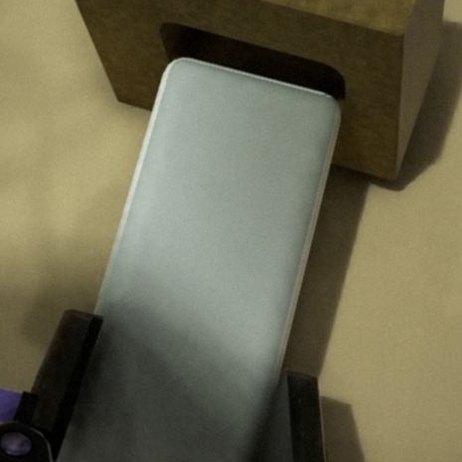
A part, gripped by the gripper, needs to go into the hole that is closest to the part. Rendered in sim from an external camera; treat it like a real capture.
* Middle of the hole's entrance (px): x=252, y=69
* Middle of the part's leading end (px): x=256, y=83
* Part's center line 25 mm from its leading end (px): x=228, y=189
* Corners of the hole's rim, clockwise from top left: x=154, y=17, x=344, y=68, x=346, y=119, x=171, y=70
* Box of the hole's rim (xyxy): [154, 17, 346, 119]
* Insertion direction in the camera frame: [0.33, -0.86, 0.39]
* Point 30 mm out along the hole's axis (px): x=204, y=186
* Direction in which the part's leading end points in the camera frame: [0.24, -0.93, 0.26]
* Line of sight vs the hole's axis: 64°
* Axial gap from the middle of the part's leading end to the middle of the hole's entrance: 0.25 cm
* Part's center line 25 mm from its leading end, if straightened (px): x=216, y=181
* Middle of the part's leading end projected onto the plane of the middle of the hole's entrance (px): x=259, y=74
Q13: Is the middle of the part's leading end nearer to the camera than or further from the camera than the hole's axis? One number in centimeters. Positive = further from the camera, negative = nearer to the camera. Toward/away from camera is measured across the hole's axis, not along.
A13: 0.09
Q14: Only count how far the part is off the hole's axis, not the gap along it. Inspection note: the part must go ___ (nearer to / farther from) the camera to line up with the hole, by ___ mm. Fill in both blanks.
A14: Nearer to, 0.9 mm
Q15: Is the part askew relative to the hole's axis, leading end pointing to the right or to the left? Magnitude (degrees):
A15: 7° left
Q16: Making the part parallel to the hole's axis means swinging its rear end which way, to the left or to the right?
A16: Left
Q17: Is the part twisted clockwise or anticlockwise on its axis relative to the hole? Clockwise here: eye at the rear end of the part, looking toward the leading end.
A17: Clockwise
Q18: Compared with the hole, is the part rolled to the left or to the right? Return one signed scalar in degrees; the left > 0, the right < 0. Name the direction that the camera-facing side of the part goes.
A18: -11
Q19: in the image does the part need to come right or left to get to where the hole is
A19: left
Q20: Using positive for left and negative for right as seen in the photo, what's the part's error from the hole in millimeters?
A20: -1.9 mm
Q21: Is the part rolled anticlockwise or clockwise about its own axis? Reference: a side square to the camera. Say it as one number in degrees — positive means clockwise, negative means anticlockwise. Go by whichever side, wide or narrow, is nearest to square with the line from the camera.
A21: -1
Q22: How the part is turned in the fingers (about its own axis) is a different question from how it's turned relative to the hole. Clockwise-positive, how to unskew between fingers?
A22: +9°
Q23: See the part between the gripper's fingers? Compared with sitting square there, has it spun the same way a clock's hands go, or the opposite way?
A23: It has spun the opposite way to a clock's hands, by 9°.
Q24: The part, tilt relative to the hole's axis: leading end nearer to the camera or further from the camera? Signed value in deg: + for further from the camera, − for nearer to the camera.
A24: -7
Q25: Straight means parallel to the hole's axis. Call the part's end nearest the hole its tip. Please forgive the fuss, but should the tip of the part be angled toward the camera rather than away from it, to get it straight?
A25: No
